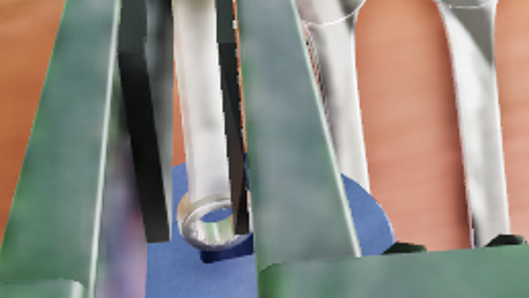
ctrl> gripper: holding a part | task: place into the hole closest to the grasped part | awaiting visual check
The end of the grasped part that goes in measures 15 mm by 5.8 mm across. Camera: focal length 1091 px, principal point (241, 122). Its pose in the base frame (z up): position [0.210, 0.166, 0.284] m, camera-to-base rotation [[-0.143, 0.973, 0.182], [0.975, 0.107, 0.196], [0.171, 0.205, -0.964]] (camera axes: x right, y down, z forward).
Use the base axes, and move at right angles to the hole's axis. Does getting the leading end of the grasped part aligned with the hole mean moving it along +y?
yes

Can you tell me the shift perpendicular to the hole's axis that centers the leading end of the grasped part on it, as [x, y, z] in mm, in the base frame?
[-1.0, 3.4, 0.2]

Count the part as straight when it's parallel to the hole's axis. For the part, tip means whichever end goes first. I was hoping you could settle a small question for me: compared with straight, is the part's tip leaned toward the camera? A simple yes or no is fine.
No

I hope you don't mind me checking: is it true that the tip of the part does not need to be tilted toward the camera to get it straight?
No

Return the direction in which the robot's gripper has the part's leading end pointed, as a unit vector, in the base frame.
[0.82, 0.27, -0.50]
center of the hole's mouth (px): (238, 245)
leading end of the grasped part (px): (220, 241)
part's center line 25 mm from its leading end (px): (209, 150)
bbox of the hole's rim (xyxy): [196, 226, 281, 264]
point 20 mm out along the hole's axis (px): (230, 164)
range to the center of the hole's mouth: 21.3 cm
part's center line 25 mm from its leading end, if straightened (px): (207, 138)
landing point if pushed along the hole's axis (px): (220, 248)
